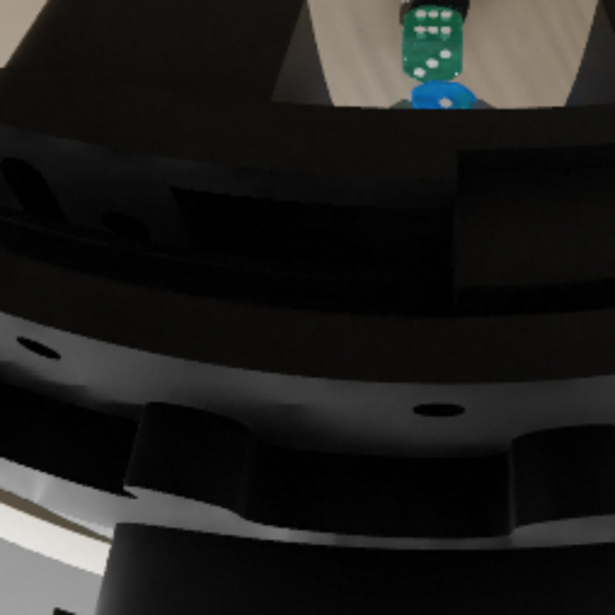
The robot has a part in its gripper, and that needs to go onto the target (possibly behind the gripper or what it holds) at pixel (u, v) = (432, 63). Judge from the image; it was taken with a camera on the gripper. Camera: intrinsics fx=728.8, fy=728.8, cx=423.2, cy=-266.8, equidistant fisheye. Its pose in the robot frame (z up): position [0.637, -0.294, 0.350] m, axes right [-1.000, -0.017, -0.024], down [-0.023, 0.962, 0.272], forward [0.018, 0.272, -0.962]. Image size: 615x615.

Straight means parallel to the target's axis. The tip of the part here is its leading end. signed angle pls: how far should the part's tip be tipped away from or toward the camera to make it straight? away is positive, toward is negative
+6°
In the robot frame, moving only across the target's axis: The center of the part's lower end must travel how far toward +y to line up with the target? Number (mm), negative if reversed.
-2.6
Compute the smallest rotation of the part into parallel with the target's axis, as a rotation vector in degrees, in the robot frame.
[6, 0, 0]
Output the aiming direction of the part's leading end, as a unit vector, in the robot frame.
[0.00, -0.10, -1.00]
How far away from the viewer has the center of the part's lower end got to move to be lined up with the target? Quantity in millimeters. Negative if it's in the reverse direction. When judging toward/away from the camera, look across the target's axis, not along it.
-2.6
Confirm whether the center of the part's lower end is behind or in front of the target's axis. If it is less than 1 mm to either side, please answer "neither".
behind
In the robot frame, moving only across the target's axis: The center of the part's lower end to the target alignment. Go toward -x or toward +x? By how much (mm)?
1.9 mm +x
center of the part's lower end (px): (440, 98)
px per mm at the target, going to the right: 4.4
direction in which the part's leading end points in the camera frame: [0.02, -0.37, 0.93]
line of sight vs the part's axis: 50 degrees
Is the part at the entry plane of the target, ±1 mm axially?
no
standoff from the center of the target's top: 9.1 mm
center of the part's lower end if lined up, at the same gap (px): (431, 90)
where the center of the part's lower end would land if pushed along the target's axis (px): (440, 71)
